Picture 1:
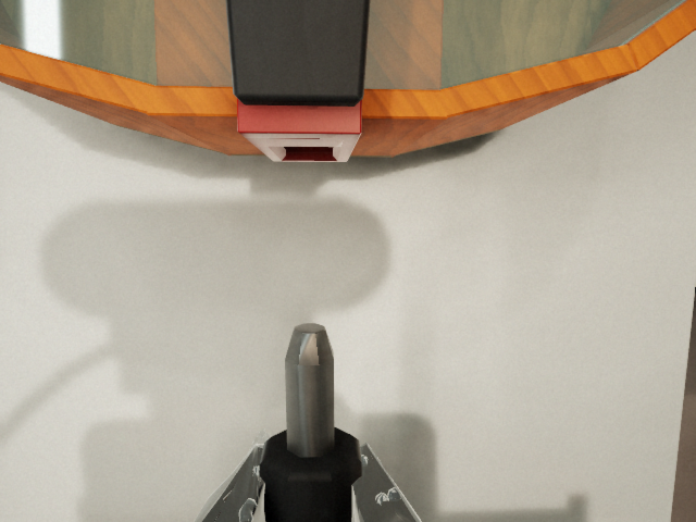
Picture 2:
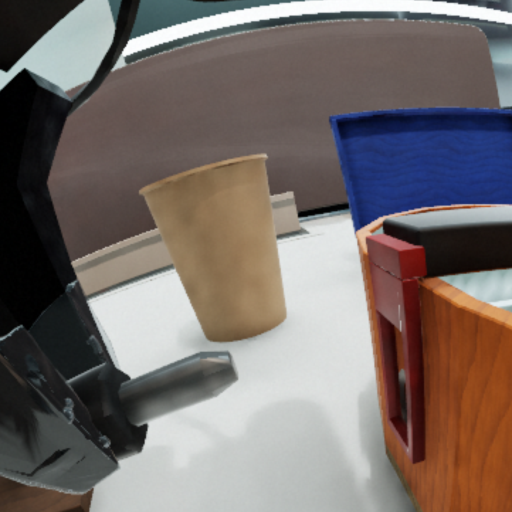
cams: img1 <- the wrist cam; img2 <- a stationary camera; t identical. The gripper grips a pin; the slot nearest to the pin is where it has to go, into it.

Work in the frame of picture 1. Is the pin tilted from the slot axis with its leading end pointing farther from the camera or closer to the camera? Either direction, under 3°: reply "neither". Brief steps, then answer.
If it were straight, the pin would be seen about 104° from end-on
It's seen about 108° from end-on
Its back end leans 108 - 104 = 4° farther from the camera, so its leading end points closer to the camera
=> closer

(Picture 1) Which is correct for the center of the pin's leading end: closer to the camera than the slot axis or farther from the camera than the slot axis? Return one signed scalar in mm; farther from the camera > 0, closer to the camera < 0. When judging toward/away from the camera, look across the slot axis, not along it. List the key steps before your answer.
Picture 1: leading end at (309, 327), slot at (306, 154)
Picture 2: leading end at (234, 364), slot at (395, 380)
Let g be the gap along the axis, d the offset away from picture 1's camera, and s the offset to the right in picture 1
s ≈ 0.1 mm
In picture 1 it looks 28.0 mm out along the axis: 1.0 g + 0.09 d = 28.0
In picture 2 it looks -10.1 mm across the axis (down is positive): 0.83 d + 0.56 s = -10.1
Solving: g = 29.1 mm, d = -12.2 mm
=> -12.2

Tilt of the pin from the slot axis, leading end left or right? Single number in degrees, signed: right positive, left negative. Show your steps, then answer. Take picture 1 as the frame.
Leading end at (309, 327)
30 mm back along its center line: (311, 491)
If it were straight, that would be at (311, 498)
The difference has a component of 0.9 px right
At about 5.78 px/mm, that's 0.9 / 5.78 = 0.2 mm
Its back end leans asin(0.2 / 30) = 0° that way
=> 0
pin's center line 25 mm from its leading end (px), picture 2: (112, 412)
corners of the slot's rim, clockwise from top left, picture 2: (380, 315), (400, 333), (407, 443), (390, 417)
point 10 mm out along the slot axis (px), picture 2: (347, 393)
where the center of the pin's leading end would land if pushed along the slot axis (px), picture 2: (390, 324)
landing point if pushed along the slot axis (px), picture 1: (307, 146)

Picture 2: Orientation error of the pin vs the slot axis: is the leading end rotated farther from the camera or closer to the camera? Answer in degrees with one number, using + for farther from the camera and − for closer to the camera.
-2
